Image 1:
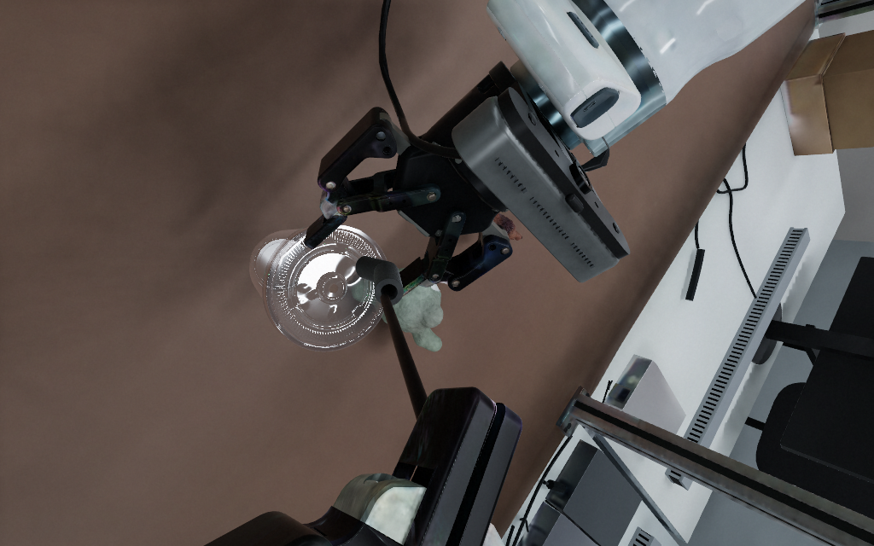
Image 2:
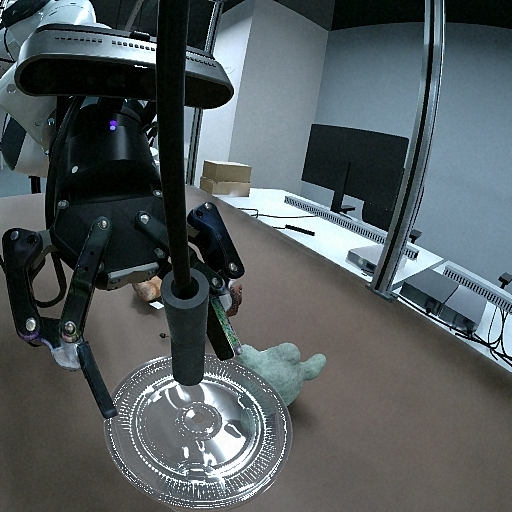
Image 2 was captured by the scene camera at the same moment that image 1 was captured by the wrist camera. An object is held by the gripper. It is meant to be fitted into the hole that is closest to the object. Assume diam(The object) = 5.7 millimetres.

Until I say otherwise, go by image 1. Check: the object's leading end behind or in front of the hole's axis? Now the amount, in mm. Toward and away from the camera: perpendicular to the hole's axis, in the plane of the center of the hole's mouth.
Behind, 0.4 mm
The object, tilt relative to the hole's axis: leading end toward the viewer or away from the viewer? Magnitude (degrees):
Away, 4 deg
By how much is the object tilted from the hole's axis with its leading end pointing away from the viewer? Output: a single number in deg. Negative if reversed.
4
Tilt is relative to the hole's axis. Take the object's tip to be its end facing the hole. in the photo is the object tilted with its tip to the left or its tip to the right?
left
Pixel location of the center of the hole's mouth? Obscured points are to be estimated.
[389, 292]
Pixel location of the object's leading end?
[384, 298]
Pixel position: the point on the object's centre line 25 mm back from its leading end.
[388, 309]
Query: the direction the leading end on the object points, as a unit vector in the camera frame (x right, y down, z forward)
[-0.20, -0.21, 0.96]
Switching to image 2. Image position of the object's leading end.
[182, 280]
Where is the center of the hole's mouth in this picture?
[184, 287]
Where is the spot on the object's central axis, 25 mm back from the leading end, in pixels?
[176, 224]
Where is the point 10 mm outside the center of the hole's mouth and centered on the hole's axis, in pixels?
[183, 271]
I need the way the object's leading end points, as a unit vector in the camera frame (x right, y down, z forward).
[-0.13, 0.68, 0.72]
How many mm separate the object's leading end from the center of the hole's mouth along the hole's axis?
9.3 mm
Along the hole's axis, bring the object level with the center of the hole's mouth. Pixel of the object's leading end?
[183, 294]
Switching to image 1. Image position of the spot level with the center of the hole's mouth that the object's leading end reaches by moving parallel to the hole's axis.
[384, 293]
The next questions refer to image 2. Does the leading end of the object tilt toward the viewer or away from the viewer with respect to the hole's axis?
Toward
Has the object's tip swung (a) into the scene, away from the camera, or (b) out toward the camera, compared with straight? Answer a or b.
b
